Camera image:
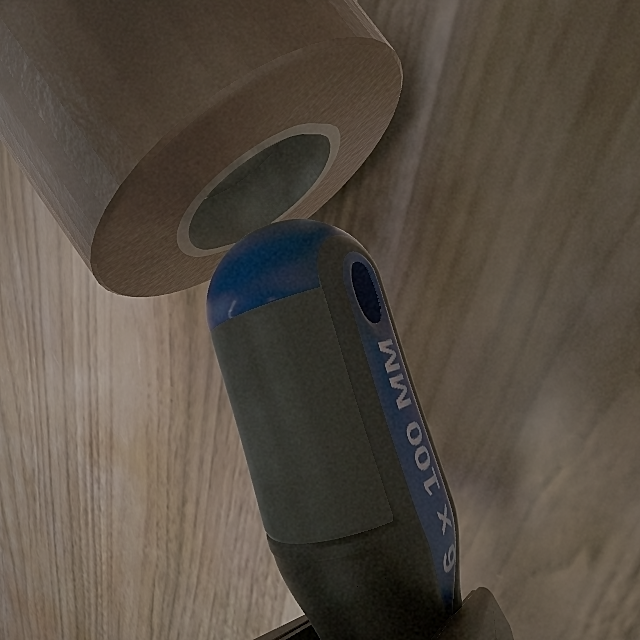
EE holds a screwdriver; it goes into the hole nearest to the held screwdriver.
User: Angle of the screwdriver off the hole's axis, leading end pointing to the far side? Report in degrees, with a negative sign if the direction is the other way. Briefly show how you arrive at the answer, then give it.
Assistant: If it were straight, the screwdriver would be seen about 74° from end-on
It's seen about 71° from end-on
Its back end leans 74 - 71 = 3° to the near side, so its leading end points to the far side
=> 3
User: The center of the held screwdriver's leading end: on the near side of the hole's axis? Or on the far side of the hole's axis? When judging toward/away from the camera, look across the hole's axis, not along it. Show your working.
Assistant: Leading end at (273,232), hole at (262,196)
Gap along the axis ≈ 8.6 mm
Pushed straight in, it lands at (248,197)
Its miss has a component of 8.0 px to the near side
Scale that way ≈ 1.89 px/mm
Offset = 8.0 / 1.89 = 4.2 mm
=> near side
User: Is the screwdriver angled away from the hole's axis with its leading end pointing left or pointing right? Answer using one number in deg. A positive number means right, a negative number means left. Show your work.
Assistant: Leading end at (273,232)
50 mm back along its center line: (351,486)
If it were straight, that would be at (427,444)
The difference has a component of 84.7 px left
At about 5.38 px/mm, that's 84.7 / 5.38 = 15.7 mm
Its back end leans asin(15.7 / 50) = 18° that way, so its leading end points right
=> 18
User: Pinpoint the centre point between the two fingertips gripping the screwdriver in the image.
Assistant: (420,606)
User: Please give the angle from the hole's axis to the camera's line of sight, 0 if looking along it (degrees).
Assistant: 69°
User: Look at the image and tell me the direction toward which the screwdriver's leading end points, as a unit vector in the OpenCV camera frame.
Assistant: [-0.29, -0.95, 0.11]
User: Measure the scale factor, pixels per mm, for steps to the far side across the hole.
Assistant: 1.8
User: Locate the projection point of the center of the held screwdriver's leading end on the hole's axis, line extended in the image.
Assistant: (286,230)
